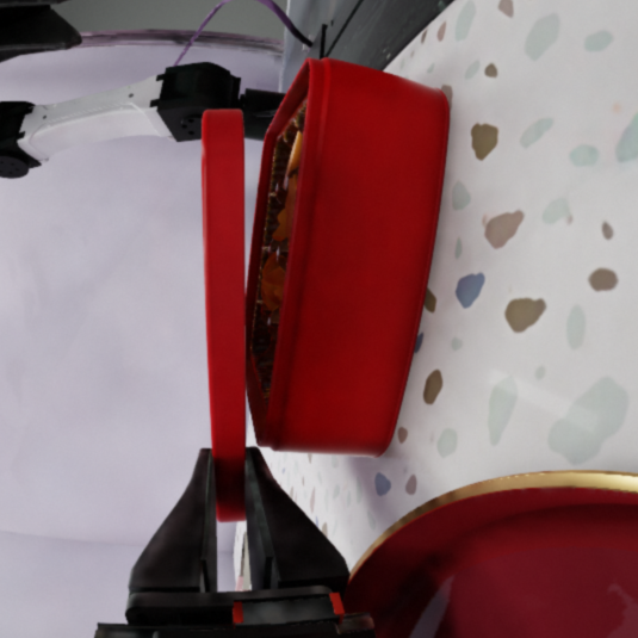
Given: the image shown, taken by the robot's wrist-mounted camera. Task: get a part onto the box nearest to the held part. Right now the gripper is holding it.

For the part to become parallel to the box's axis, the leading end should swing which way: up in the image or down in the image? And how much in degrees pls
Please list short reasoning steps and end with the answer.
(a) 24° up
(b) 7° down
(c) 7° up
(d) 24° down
Leading end at (237, 299)
10 mm back along its center line: (219, 299)
If it were straight, that would be at (219, 297)
The difference has a component of 2.1 px down in the image
At about 1.76 px/mm, that's 2.1 / 1.76 = 1.2 mm
Its back end leans asin(1.2 / 10) = 7° that way, so its leading end points up in the image
=> b
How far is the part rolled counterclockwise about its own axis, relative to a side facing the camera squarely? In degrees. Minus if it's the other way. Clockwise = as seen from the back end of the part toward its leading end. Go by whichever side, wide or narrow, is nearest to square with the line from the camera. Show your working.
Across its leading end, its midline runs from (236, 133) to (239, 439)
Square to the camera, that would run from (234, 143) to (240, 455)
So it's rolled about 14° clockwise
=> -14
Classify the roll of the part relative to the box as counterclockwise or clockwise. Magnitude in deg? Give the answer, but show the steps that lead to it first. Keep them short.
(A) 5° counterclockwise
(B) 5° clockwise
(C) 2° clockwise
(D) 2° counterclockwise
Across its leading end, its midline runs from (236, 133) to (239, 439)
Matched to the box, that would run from (235, 136) to (239, 446)
So it's rolled about 5° clockwise
=> B
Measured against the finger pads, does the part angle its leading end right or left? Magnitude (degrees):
right, 89°
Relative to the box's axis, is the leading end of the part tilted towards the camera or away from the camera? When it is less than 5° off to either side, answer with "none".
none
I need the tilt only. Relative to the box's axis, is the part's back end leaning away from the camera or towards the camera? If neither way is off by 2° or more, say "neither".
neither
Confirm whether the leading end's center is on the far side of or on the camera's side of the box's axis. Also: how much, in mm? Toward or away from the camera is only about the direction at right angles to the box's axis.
Hard to tell from this view: somewhere between 25.0 mm to the camera's side and 1.0 mm to the camera's side. A closer look or another angle would help.
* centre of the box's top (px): (263, 248)
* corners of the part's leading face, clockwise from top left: (245, 96), (247, 543), (234, 380), (232, 150)
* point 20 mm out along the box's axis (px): (229, 244)
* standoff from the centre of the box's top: 12.9 mm
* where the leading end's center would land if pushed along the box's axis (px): (260, 301)
